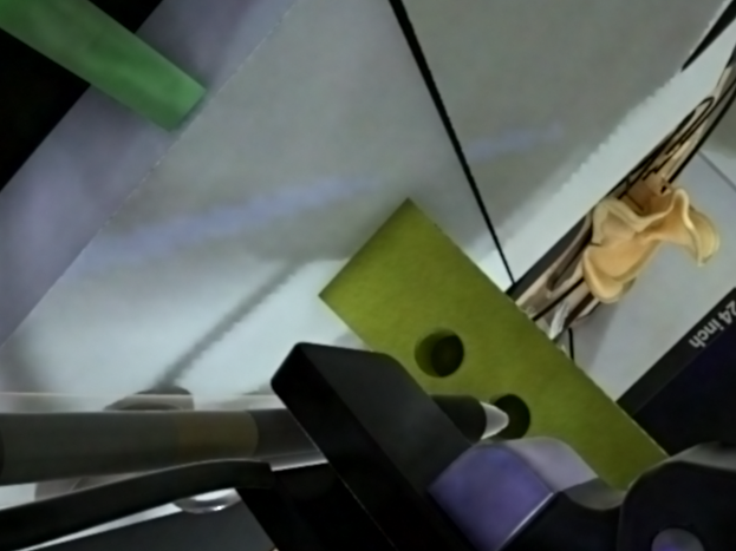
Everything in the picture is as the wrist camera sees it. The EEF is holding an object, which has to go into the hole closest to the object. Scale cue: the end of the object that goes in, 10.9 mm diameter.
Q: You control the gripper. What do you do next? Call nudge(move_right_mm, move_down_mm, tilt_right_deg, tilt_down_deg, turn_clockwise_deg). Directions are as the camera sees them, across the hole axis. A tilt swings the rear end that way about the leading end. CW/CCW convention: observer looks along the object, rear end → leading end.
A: nudge(0.0, -0.2, 20, 0, 0)
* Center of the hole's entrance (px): (504, 418)
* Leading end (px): (501, 419)
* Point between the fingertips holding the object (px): (306, 405)
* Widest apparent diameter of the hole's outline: 52 px
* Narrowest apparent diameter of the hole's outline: 51 px

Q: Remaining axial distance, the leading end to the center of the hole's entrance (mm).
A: Can't tell exactly from nearly end-on: about 0 to 9 mm. A side view would settle it.
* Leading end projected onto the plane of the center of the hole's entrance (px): (505, 419)
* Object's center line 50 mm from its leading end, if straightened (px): (462, 427)
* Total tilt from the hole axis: 19.5 deg
